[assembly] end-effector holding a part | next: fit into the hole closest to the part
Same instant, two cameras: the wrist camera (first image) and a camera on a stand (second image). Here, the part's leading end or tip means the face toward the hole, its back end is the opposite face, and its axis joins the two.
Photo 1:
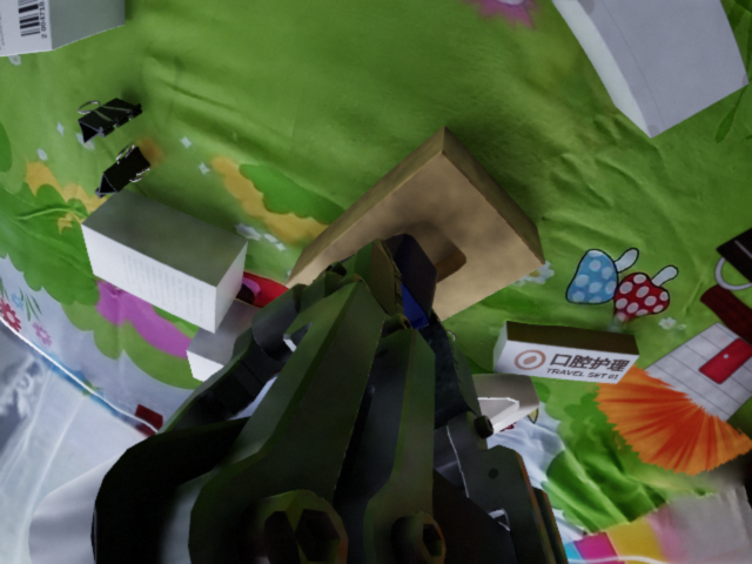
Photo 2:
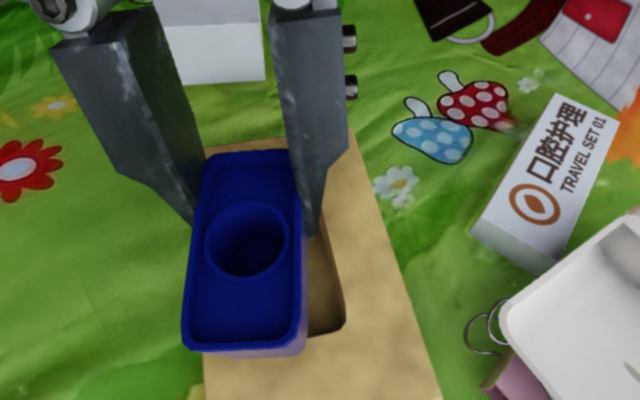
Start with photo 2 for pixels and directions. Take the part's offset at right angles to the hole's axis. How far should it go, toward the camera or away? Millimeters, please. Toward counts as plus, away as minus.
-5.4 mm

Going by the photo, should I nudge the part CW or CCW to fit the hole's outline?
Nudge it 10° CCW.

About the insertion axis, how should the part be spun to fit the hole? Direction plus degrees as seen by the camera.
CCW 10°

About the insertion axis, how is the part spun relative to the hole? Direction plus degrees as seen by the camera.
CW 10°

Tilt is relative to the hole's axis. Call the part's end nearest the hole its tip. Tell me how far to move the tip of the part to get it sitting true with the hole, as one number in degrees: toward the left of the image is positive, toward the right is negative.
7°

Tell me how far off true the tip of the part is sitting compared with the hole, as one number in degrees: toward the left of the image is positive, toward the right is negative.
-7°

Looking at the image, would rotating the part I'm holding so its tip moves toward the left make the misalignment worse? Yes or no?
No

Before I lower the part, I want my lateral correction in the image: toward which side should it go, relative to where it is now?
The right.

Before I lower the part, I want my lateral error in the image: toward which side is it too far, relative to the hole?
The left.

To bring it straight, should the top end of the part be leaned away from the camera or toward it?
Lean it 2 degrees away from the camera.
